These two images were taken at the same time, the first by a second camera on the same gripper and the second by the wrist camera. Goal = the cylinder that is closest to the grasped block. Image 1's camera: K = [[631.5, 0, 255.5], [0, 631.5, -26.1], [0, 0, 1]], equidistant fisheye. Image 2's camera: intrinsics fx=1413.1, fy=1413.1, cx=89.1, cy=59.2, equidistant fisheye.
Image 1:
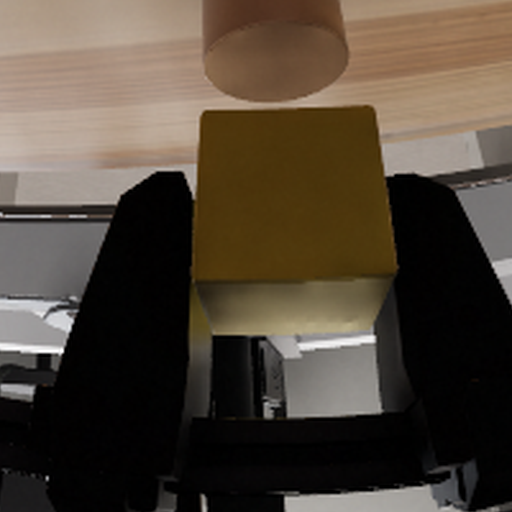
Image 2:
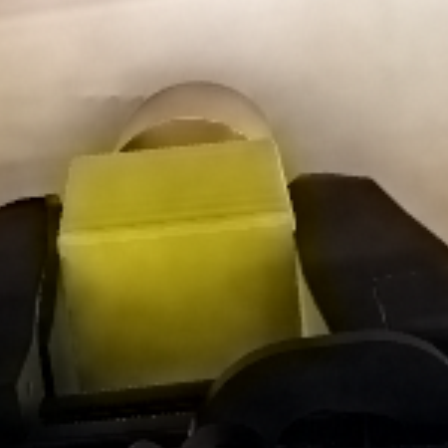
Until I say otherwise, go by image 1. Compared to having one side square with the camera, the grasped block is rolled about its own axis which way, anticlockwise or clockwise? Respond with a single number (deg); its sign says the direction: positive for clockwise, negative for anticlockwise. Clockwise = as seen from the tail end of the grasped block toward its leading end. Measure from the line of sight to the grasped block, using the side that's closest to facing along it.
2
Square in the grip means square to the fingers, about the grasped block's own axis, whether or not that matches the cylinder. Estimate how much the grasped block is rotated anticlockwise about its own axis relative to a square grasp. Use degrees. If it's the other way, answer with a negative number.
-1
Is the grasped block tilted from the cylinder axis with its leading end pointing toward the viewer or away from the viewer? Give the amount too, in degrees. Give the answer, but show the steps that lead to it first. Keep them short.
Leading end at (287, 154)
20 mm back along its center line: (291, 260)
If it were straight, that would be at (299, 263)
The difference has a component of 3.5 px toward the viewer
At about 1.65 px/mm, that's 3.5 / 1.65 = 2.1 mm
Its tail end leans asin(2.1 / 20) = 6° that way, so its leading end points away from the viewer
Final answer: 6° away
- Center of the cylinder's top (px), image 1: (277, 66)
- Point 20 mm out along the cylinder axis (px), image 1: (287, 162)
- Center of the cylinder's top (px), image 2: (190, 209)
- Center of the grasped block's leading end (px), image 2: (182, 245)
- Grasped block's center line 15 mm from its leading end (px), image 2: (184, 291)
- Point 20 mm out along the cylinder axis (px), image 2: (183, 249)
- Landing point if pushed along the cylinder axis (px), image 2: (189, 209)
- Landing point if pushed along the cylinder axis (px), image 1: (278, 67)
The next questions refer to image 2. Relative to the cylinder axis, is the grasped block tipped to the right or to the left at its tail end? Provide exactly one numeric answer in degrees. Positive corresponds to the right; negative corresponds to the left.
5
